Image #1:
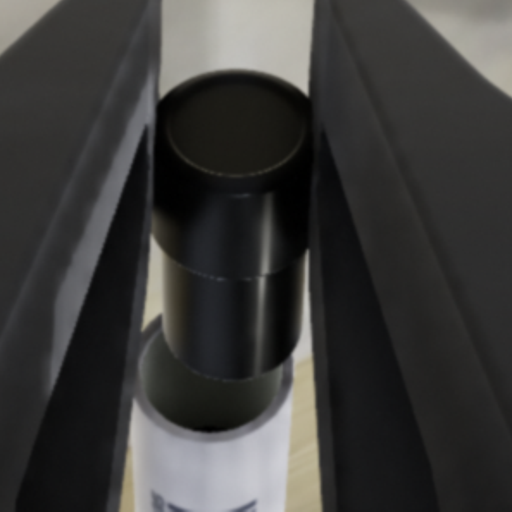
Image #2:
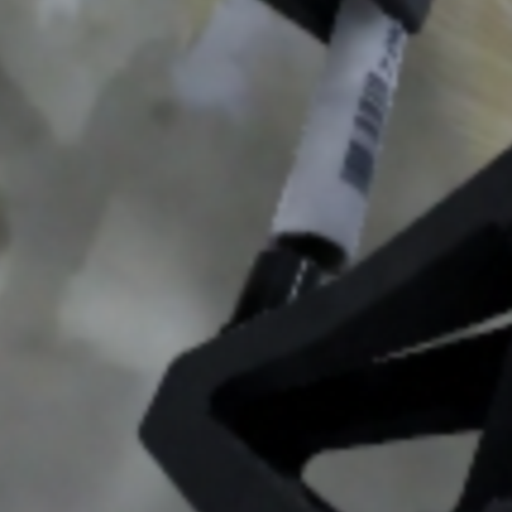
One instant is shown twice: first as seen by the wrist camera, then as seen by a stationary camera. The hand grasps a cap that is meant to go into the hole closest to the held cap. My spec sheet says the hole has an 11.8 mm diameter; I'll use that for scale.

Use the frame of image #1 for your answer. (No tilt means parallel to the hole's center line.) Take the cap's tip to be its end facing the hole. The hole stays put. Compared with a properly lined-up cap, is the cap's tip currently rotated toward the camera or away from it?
The tip is rotated 3.7° toward the camera.
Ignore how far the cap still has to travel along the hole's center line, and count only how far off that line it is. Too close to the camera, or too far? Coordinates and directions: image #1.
Too far.
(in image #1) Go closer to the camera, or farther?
Closer.
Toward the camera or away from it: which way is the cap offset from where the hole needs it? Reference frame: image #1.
Away
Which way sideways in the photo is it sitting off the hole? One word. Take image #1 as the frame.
right
